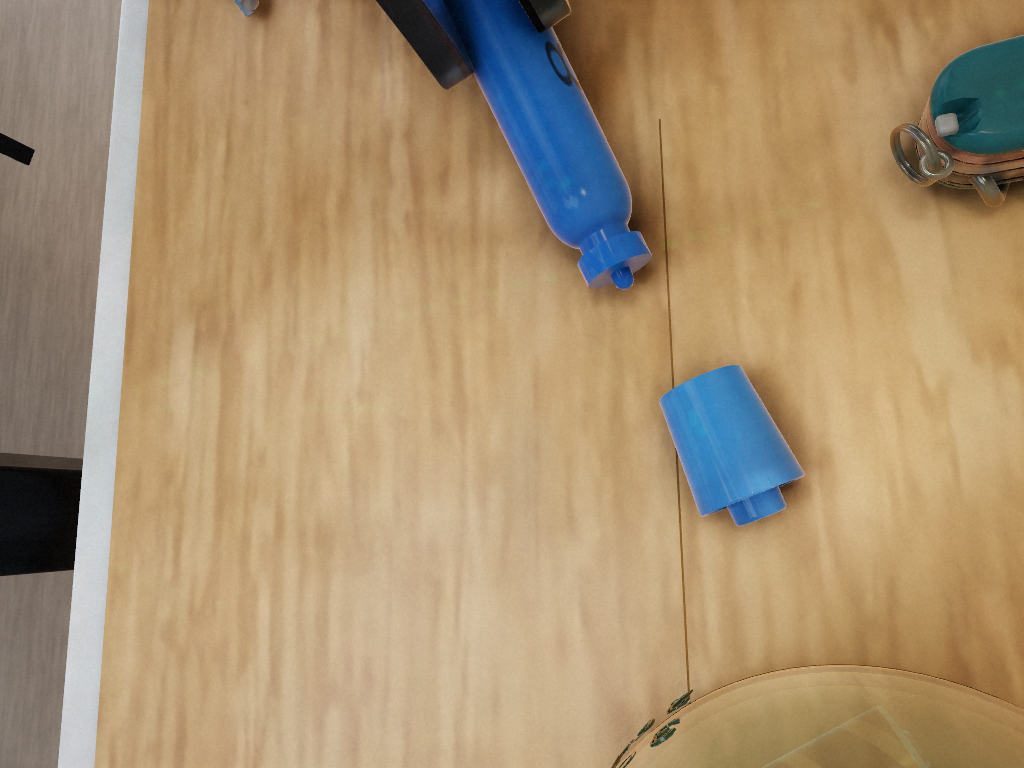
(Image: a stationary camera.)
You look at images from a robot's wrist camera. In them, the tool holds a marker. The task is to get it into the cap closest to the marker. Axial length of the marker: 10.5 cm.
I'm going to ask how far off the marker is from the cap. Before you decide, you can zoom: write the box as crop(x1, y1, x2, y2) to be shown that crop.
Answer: crop(410, 30, 880, 500)
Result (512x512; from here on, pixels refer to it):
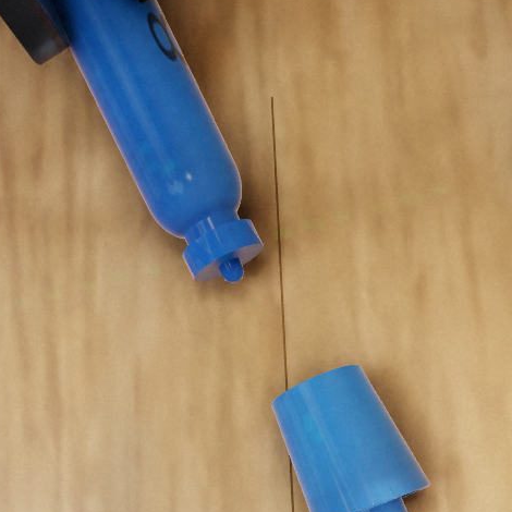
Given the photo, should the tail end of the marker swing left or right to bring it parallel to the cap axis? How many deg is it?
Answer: 1° right
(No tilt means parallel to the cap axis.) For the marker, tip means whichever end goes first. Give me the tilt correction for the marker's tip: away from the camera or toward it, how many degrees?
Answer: Toward the camera, 7°
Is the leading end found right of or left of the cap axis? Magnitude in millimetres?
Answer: 4.3 mm left
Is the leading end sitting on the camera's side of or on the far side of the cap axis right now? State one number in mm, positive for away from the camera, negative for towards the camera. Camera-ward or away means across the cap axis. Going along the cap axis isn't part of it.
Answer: +0.6
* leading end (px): [237, 281]
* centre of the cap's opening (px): [315, 385]
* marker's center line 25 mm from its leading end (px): [176, 156]
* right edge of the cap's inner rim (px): [356, 367]
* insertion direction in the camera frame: [0.35, 0.90, -0.27]
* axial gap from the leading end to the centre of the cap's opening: 21.9 mm
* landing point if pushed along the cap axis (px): [290, 397]
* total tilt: 7°
